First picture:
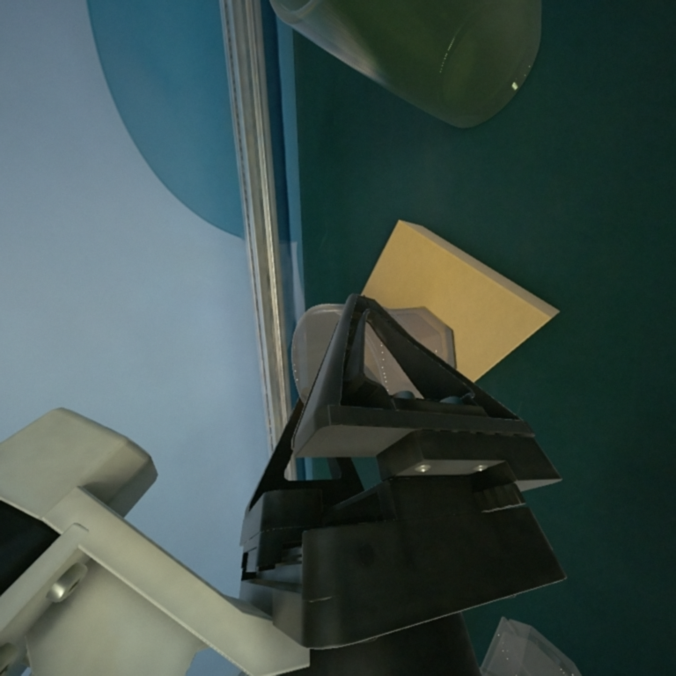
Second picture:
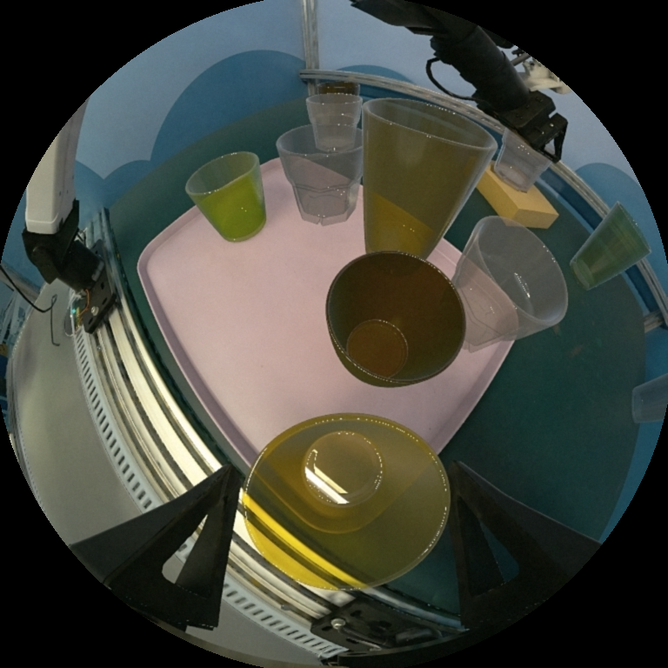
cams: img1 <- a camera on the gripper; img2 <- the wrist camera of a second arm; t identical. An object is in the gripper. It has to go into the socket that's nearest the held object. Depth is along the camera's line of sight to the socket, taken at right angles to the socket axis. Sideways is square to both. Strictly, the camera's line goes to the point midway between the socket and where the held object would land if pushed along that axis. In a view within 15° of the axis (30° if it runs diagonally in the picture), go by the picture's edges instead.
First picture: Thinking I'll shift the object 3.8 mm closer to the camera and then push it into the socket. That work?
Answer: No. That move goes the wrong way. Shift the object 3.8 mm farther from the camera. Then push it straight in.
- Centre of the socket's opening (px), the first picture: (412, 348)
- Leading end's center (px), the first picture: (414, 347)
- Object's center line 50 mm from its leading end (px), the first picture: (374, 361)
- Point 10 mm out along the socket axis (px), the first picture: (406, 351)
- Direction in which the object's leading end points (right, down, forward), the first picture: [0.76, -0.17, 0.63]
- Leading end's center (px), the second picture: (510, 178)
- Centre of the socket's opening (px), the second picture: (509, 178)
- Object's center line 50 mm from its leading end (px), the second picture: (523, 154)
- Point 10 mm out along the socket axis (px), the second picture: (511, 173)
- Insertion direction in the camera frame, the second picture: [0.01, 0.34, 0.94]
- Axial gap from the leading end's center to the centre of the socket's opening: 2.6 mm
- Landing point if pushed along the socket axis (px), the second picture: (510, 179)
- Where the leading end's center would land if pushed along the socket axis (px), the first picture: (416, 346)
